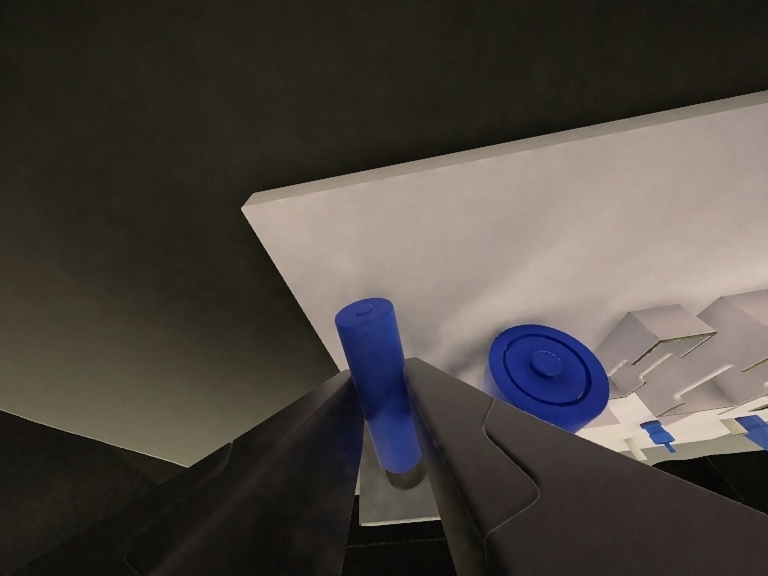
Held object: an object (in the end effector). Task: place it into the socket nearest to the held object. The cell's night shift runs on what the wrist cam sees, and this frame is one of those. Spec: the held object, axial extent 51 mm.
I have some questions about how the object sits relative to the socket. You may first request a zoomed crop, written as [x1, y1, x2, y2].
[260, 270, 530, 540]
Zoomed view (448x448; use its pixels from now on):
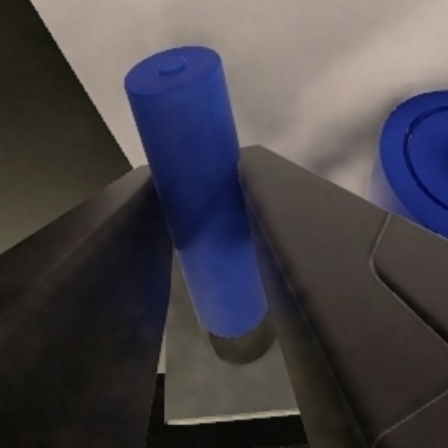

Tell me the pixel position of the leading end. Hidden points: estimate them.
[232, 297]

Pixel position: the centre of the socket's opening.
[237, 310]

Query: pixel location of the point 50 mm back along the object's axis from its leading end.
[170, 66]

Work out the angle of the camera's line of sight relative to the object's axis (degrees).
34.7°

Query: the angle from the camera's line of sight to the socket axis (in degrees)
11.7°

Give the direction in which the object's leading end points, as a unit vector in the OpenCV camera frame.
[0.20, 0.91, 0.36]

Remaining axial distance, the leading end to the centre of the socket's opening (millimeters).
Unclear when looking along the axis: about 4 to 15 mm. A look from the side would help.

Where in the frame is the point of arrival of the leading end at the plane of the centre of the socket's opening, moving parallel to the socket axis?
[238, 309]

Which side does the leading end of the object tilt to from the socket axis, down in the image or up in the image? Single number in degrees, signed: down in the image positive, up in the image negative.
+22.3

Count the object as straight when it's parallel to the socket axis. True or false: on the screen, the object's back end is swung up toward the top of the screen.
True

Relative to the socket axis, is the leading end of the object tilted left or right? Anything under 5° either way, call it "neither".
neither

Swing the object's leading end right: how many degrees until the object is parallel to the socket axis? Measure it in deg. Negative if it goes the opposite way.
-2.3

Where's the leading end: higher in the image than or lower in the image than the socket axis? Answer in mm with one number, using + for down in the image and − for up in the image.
-0.1
